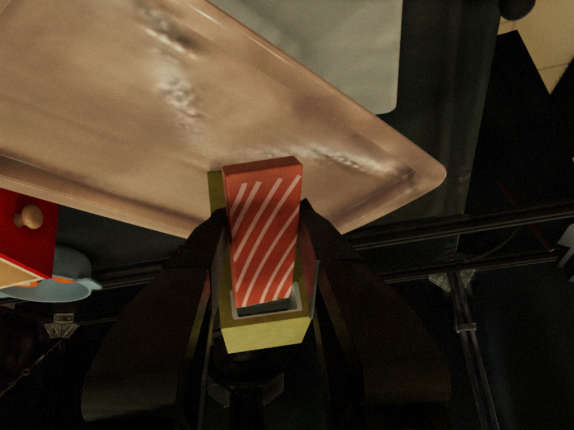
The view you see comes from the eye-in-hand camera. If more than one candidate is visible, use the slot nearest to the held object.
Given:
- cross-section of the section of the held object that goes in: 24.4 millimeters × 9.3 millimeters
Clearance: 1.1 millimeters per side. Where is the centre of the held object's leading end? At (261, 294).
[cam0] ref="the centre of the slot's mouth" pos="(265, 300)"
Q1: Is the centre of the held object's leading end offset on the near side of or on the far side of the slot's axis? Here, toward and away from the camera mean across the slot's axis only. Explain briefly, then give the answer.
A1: Leading end at (261, 294), slot at (265, 300)
Gap along the axis ≈ 3.1 mm
Pushed straight in, it lands at (261, 296)
Its miss has a component of 3.3 px to the far side
Scale that way ≈ 2.19 px/mm
Offset = 3.3 / 2.19 = 1.5 mm
So: far side
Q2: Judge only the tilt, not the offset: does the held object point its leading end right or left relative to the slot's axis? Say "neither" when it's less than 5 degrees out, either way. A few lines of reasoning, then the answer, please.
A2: Leading end at (261, 294)
50 mm back along its center line: (261, 222)
If it were straight, that would be at (263, 250)
The difference has a component of 2.8 px left
At about 2.88 px/mm, that's 2.8 / 2.88 = 1.0 mm
Its back end leans asin(1.0 / 50) = 1° that way, so its leading end points right
So: neither
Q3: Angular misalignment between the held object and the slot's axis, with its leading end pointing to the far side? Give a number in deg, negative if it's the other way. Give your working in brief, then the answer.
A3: If it were straight, the held object would be seen about 17° from end-on
It's seen about 30° from end-on
Its back end leans 30 - 17 = 13° to the far side, so its leading end points to the near side
So: -13
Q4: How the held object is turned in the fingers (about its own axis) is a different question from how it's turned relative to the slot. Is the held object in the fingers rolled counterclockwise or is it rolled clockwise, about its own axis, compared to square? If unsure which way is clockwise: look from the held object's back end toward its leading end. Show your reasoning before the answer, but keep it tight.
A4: Across its leading end, its midline runs from (234, 300) to (288, 289)
Square in the fingers, that would run from (233, 295) to (289, 294)
So it's rolled about 12° counterclockwise
So: counterclockwise
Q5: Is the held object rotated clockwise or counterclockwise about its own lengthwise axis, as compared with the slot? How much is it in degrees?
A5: counterclockwise, 5 degrees
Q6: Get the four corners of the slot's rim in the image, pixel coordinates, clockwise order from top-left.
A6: (234, 291), (293, 284), (297, 309), (237, 317)
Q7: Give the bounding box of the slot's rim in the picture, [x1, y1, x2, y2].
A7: [234, 284, 297, 317]
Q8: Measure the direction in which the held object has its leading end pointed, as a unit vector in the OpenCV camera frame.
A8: [-0.05, 0.65, 0.76]
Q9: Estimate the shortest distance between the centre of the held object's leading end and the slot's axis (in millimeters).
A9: 2.6 mm
